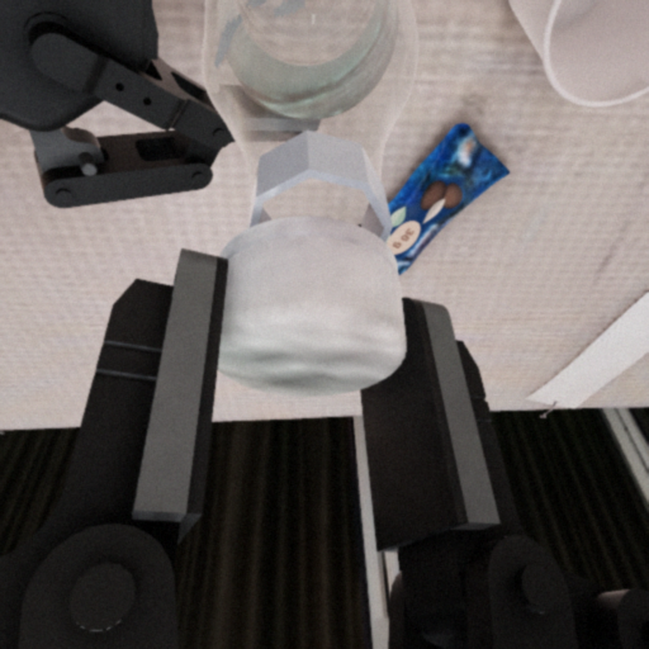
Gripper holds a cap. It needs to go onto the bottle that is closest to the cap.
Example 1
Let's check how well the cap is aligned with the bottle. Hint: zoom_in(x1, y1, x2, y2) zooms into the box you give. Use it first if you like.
zoom_in(130, 30, 480, 380)
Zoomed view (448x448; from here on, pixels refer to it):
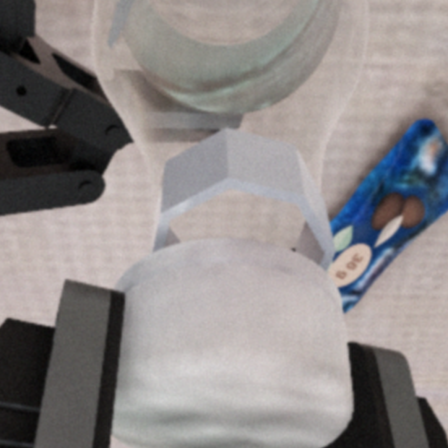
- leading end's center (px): [227, 315]
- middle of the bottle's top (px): [240, 263]
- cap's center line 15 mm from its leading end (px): [226, 413]
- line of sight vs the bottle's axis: 37.2°
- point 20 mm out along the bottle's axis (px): [246, 368]
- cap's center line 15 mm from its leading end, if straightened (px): [229, 398]
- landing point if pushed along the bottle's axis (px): [226, 287]

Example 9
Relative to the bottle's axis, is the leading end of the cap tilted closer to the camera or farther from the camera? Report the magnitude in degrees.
closer, 12.9°

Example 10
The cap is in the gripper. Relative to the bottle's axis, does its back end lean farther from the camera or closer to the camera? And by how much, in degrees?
farther, 12.9°

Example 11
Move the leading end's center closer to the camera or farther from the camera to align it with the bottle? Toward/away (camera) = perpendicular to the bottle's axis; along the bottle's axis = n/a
closer

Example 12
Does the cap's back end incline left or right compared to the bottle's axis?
left
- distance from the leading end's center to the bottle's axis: 4.7 mm
